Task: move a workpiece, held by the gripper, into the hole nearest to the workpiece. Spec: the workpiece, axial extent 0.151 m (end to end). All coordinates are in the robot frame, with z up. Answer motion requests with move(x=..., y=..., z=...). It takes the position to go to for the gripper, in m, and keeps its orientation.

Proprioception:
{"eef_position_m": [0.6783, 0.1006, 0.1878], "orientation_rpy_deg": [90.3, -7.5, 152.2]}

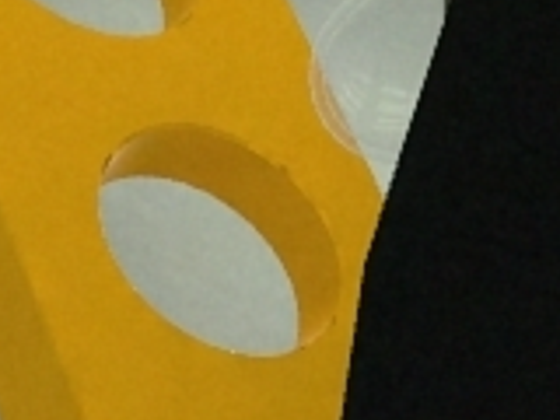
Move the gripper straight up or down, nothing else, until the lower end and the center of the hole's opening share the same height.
move(x=0.6783, y=0.1006, z=0.1780)
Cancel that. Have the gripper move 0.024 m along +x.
move(x=0.7023, y=0.1006, z=0.1878)
